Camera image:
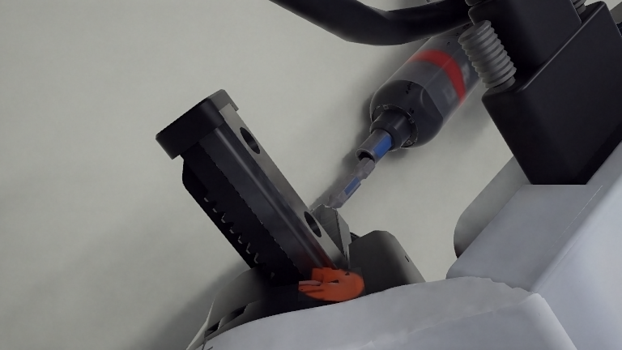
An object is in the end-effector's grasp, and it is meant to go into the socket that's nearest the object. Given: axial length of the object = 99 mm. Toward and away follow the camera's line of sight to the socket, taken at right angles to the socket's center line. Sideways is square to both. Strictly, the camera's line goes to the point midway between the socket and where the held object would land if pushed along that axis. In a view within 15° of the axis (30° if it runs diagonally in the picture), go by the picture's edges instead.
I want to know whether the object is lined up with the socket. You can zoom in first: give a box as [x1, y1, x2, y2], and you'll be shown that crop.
[330, 130, 430, 230]
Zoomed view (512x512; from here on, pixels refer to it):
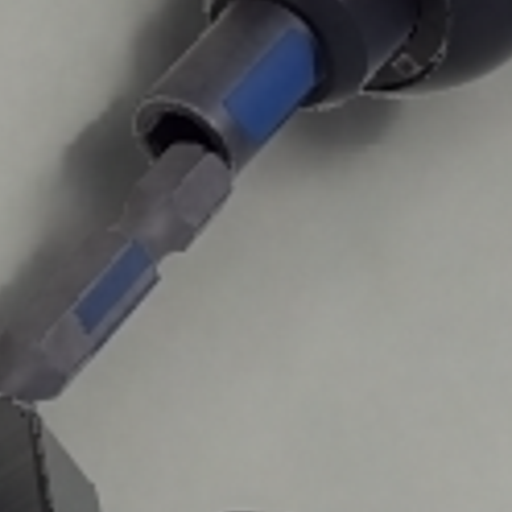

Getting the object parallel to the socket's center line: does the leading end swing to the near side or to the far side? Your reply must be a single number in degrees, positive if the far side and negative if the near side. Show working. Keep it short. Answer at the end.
Leading end at (203, 169)
20 mm back along its center line: (69, 320)
If it were straight, that would be at (68, 320)
The difference has a component of 0.0 px to the near side
At about 6.73 px/mm, that's 0.0 / 6.73 = 0.0 mm
Its back end leans asin(0.0 / 20) = 0° that way
Final answer: 0

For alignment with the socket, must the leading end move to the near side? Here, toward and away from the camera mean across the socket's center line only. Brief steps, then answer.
Leading end at (203, 169), socket at (182, 146)
Gap along the axis ≈ 1.5 mm
Pushed straight in, it lands at (213, 158)
Its miss has a component of 12.1 px to the near side
Scale that way ≈ 7.22 px/mm
Offset = 12.1 / 7.22 = 1.7 mm
Final answer: no

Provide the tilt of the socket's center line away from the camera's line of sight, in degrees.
53 degrees

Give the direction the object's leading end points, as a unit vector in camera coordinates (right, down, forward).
[0.60, -0.61, 0.52]
